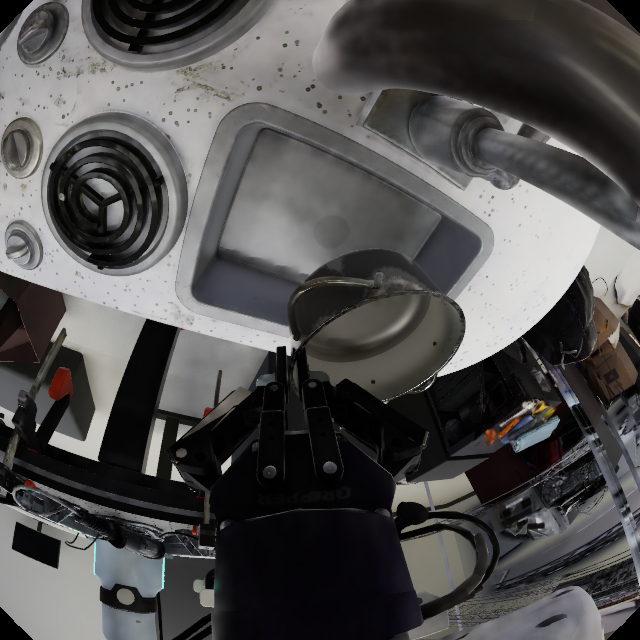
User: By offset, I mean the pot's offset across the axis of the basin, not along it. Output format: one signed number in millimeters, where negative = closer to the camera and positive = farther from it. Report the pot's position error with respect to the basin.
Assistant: 26.3

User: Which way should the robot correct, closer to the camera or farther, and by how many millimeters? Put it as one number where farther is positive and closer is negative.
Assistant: -26.3 mm

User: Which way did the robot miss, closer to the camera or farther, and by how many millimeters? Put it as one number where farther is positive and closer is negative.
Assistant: +26.3 mm

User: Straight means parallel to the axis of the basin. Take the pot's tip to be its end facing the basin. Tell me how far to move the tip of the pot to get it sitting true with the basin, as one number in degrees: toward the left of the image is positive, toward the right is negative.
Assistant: -4°

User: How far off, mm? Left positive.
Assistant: -2.7 mm

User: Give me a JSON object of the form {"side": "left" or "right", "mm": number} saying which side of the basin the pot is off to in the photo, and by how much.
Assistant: {"side": "right", "mm": 2.7}

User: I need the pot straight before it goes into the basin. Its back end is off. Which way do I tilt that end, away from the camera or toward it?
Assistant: Toward the camera.
